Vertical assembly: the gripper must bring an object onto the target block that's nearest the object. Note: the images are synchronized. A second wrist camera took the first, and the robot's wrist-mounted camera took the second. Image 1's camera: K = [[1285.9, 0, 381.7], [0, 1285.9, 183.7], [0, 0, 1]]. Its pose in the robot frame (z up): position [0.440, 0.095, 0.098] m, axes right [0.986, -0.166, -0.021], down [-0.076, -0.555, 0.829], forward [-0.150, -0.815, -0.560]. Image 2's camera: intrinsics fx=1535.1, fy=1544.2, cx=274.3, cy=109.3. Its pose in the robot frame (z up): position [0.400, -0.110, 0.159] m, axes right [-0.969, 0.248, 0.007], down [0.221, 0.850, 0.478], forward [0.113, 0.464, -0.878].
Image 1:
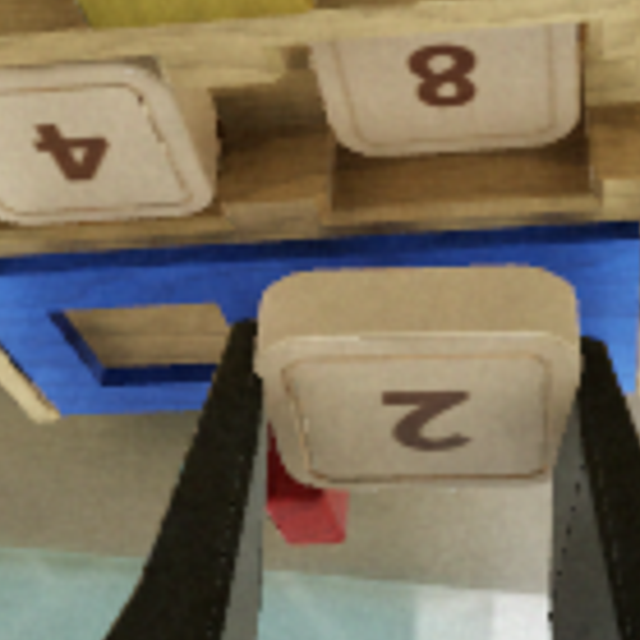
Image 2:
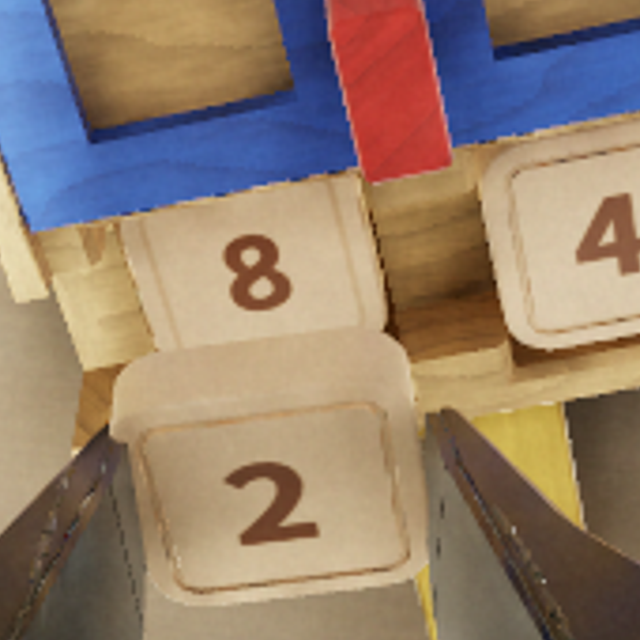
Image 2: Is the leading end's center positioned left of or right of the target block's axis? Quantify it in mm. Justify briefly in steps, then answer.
Leading end at [275, 442], target block at [253, 272]
Gap along the axis ≈ 31.7 mm
Pushed straight on, it lands at [273, 258]
Its miss has a component of 19.5 px right
Scale that way ≈ 8.63 px/mm
Offset = 19.5 / 8.63 = 2.3 mm
=> right, 2.3 mm
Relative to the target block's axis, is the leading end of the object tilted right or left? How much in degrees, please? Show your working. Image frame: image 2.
Leading end at [275, 442]
10 mm back along its center line: [277, 522]
If it were straight, that would be at [276, 515]
The difference has a component of 1.0 px right
At about 10.89 px/mm, that's 1.0 / 10.89 = 0.1 mm
Its back end leans asin(0.1 / 10) = 1° that way, so its leading end points left
=> left, 1°
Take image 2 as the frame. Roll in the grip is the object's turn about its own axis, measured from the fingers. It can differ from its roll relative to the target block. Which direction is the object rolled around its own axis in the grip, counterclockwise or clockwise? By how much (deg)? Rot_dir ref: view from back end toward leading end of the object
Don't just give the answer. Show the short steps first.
Across its leading end, its midline runs from [134, 460] to [418, 423]
Square in the fingers, that would run from [131, 448] to [419, 435]
So it's rolled about 7° counterclockwise
=> counterclockwise, 7°
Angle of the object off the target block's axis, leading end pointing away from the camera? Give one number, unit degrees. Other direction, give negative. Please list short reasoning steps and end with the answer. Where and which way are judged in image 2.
Leading end at [275, 442]
10 mm back along its center line: [277, 522]
If it were straight, that would be at [276, 515]
The difference has a component of 7.5 px away from the camera
At about 8.23 px/mm, that's 7.5 / 8.23 = 0.9 mm
Its back end leans asin(0.9 / 10) = 5° that way, so its leading end points towards the camera
=> -5
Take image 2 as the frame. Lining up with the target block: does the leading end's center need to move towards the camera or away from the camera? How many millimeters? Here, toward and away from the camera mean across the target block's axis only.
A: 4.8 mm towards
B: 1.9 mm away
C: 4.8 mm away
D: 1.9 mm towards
B
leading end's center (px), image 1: [422, 351]
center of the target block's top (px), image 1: [446, 78]
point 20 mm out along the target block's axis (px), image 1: [447, 237]
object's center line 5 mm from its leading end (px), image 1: [422, 398]
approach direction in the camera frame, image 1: [0.02, -0.83, 0.56]
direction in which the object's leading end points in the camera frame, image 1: [0.02, -0.77, 0.63]
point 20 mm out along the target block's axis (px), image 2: [252, 381]
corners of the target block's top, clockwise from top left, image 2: [102, 194], [348, 143], [396, 345], [167, 389]
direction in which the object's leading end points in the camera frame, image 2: [-0.02, -0.56, 0.83]
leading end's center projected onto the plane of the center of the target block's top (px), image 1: [423, 87]
